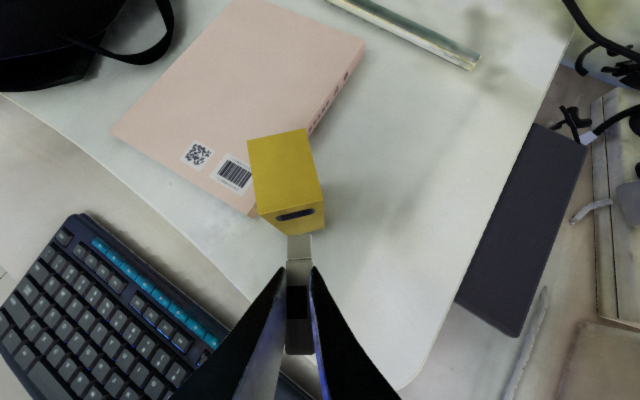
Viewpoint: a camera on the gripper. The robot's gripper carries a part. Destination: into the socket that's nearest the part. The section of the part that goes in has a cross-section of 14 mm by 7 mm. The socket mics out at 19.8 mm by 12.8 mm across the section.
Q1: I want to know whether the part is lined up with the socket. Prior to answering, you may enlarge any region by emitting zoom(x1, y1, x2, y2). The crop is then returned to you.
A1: zoom(190, 170, 410, 390)
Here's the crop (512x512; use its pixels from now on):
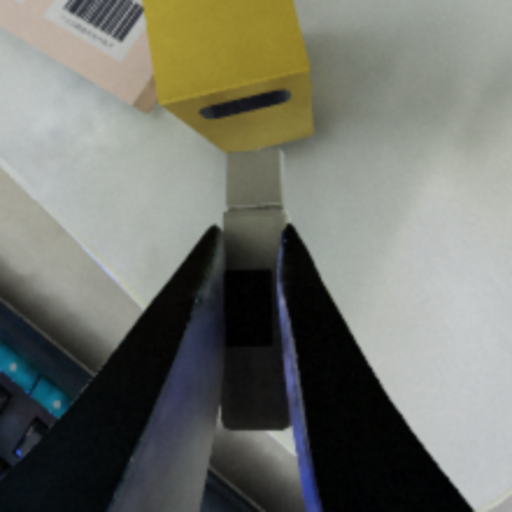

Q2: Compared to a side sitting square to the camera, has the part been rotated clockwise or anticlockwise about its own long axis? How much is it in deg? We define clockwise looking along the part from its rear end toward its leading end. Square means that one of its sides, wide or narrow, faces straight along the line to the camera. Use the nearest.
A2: 14° anticlockwise

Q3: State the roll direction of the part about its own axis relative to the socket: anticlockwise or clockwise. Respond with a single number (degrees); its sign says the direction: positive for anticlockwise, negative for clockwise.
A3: 7

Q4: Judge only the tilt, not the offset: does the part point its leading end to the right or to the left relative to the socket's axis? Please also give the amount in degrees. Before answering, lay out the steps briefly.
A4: Leading end at [255, 151]
50 mm back along its center line: [258, 415]
If it were straight, that would be at [307, 404]
The difference has a component of 50.2 px to the left
At about 5.32 px/mm, that's 50.2 / 5.32 = 9.4 mm
Its rear end leans asin(9.4 / 50) = 11° that way, so its leading end points to the right
Answer: 11° right

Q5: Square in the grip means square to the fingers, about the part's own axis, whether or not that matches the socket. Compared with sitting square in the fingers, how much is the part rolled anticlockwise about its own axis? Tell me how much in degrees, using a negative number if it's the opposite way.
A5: 8

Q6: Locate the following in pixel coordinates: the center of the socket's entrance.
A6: [246, 104]

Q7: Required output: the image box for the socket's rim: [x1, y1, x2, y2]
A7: [199, 88, 288, 119]

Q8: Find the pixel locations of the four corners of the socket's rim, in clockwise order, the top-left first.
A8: [199, 108], [285, 88], [288, 101], [211, 119]

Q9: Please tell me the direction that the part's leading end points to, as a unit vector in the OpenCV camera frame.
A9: [-0.04, -0.94, 0.33]

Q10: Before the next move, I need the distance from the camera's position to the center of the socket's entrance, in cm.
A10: 12.2 cm

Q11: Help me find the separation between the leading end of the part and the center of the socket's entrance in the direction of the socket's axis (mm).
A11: 12.1

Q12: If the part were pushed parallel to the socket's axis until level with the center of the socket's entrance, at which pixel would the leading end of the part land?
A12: [244, 99]

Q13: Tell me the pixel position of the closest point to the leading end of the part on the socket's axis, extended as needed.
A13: [256, 154]
